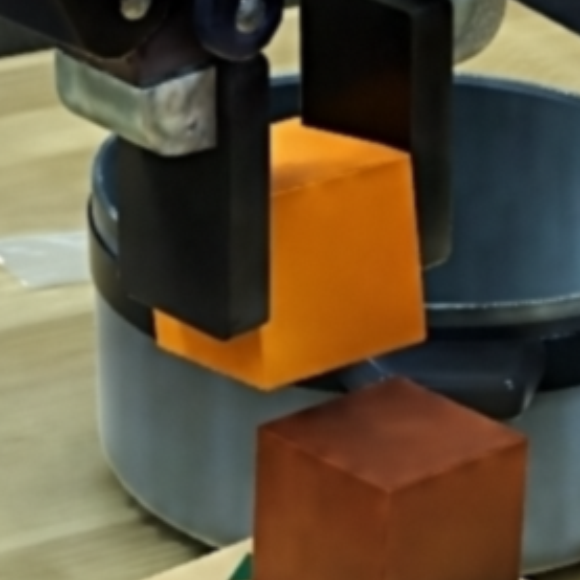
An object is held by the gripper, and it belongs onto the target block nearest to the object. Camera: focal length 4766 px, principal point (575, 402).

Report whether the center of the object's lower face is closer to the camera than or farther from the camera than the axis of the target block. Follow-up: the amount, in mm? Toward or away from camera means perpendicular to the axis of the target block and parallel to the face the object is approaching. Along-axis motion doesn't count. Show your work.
Leading end at (291, 344), target block at (393, 430)
Gap along the axis ≈ 8.3 mm
Pushed straight on, it lands at (289, 402)
Its miss has a component of 22.9 px farther from the camera
Scale that way ≈ 3.24 px/mm
Offset = 22.9 / 3.24 = 7.1 mm
Answer: 7.1 mm farther

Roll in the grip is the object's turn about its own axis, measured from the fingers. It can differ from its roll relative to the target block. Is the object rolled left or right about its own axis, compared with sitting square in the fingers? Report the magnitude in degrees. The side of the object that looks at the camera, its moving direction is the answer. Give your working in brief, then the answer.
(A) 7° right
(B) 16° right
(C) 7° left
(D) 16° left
Across its leading end, its midline runs from (210, 369) to (371, 319)
Square in the fingers, that would run from (217, 372) to (364, 316)
So it's rolled about 7° left
Answer: C

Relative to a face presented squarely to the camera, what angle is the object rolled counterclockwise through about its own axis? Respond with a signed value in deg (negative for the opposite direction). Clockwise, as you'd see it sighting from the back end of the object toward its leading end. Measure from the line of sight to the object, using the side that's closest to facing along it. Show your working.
Across its leading end, its midline runs from (210, 369) to (371, 319)
Square to the camera, that would run from (193, 353) to (389, 334)
So it's rolled about 33° counterclockwise
Answer: 33

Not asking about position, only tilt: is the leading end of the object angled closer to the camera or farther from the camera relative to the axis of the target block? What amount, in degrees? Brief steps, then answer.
If it were straight, the object would be seen about 66° from end-on
It's seen about 71° from end-on
Its back end leans 71 - 66 = 5° farther from the camera, so its leading end points closer to the camera
Answer: 5° closer

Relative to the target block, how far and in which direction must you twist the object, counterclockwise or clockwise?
Twist it 8° counterclockwise.

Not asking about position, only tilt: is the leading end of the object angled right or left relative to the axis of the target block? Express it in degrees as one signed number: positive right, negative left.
7
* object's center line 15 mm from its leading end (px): (280, 234)
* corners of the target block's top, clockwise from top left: (253, 424), (397, 373), (532, 435), (388, 490)
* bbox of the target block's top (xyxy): [253, 373, 532, 490]
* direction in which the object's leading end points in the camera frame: [0.07, 0.94, 0.34]
